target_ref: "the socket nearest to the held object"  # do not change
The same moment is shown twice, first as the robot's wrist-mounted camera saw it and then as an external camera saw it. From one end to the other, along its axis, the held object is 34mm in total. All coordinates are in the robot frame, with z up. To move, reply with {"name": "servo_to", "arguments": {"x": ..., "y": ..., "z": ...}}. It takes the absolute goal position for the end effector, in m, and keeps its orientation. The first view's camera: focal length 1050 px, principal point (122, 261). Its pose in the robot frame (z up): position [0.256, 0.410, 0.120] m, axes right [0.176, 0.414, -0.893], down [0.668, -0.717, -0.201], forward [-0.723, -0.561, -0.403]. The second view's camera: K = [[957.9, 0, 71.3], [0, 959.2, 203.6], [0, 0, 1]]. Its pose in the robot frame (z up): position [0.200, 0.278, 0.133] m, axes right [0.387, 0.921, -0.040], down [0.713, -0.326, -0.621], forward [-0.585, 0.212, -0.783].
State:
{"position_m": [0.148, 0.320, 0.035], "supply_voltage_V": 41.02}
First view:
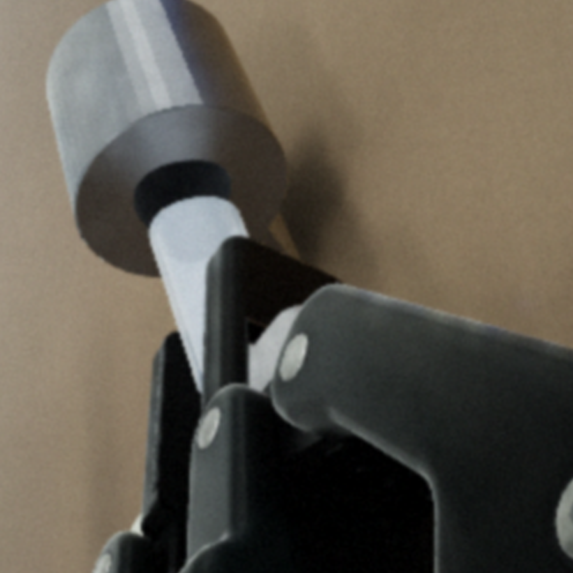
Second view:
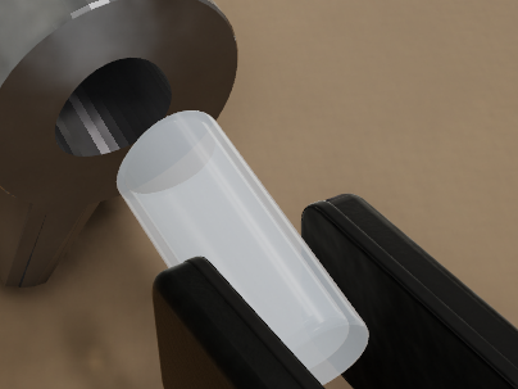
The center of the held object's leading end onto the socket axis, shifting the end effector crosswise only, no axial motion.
{"name": "servo_to", "arguments": {"x": 0.148, "y": 0.318, "z": 0.033}}
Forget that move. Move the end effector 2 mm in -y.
{"name": "servo_to", "arguments": {"x": 0.148, "y": 0.318, "z": 0.035}}
